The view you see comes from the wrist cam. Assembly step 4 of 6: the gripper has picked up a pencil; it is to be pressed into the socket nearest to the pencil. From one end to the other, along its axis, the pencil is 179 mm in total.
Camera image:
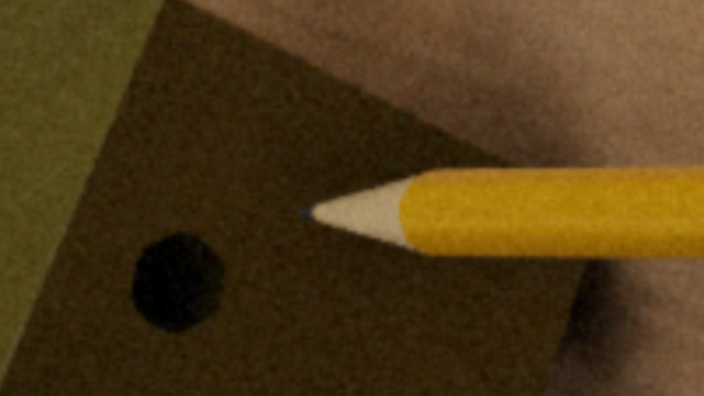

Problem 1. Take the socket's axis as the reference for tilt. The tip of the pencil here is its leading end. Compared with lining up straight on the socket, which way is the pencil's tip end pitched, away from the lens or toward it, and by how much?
Toward the lens, 3°

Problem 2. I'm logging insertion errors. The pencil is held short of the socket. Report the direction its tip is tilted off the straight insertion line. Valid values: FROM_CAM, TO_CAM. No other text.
TO_CAM

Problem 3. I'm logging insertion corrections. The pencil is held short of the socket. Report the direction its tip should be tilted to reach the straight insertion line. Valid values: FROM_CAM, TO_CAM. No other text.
FROM_CAM

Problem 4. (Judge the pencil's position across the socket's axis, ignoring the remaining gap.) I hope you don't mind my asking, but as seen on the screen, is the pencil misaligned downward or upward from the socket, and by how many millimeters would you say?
Upward, 7.0 mm

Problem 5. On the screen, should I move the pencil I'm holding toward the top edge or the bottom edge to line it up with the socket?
bottom

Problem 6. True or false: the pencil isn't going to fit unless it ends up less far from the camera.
True

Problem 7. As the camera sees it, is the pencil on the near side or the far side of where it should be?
the far side
